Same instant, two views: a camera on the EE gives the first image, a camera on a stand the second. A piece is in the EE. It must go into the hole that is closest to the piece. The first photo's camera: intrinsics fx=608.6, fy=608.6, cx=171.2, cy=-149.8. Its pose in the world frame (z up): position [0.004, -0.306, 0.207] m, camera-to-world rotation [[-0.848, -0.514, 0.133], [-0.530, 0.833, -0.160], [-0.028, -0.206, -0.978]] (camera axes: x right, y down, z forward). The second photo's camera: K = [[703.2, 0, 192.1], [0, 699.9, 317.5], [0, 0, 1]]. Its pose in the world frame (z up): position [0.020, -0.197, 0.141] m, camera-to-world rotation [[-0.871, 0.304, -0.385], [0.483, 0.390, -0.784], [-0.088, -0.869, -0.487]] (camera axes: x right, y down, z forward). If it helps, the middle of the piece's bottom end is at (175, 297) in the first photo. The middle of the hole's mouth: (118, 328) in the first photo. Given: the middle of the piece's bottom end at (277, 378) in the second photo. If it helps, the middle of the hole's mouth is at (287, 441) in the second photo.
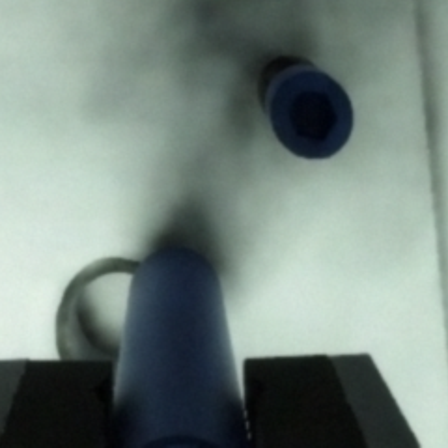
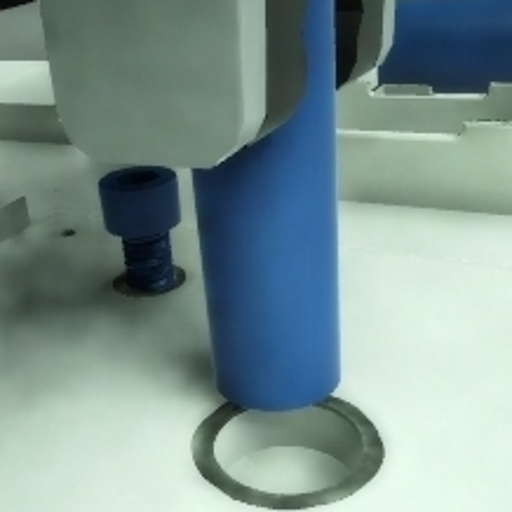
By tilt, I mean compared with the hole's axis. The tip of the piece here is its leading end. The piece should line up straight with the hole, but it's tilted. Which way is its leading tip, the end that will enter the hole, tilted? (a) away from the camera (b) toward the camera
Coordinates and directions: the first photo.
a
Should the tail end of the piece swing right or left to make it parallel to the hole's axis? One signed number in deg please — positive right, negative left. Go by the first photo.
-1
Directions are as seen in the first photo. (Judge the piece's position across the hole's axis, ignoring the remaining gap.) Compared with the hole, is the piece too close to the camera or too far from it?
Too close
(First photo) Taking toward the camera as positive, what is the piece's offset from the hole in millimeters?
6.6 mm
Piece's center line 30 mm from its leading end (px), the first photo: (177, 412)
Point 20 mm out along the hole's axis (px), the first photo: (101, 409)
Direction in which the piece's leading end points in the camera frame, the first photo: [0.00, 0.24, 0.97]
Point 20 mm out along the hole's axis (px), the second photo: (282, 288)
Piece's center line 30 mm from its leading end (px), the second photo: (262, 146)
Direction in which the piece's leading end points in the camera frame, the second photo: [0.11, 0.89, 0.45]
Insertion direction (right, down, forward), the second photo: [0.09, 0.87, 0.49]
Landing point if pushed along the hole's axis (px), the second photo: (277, 386)
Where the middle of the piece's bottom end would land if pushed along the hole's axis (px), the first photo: (175, 294)
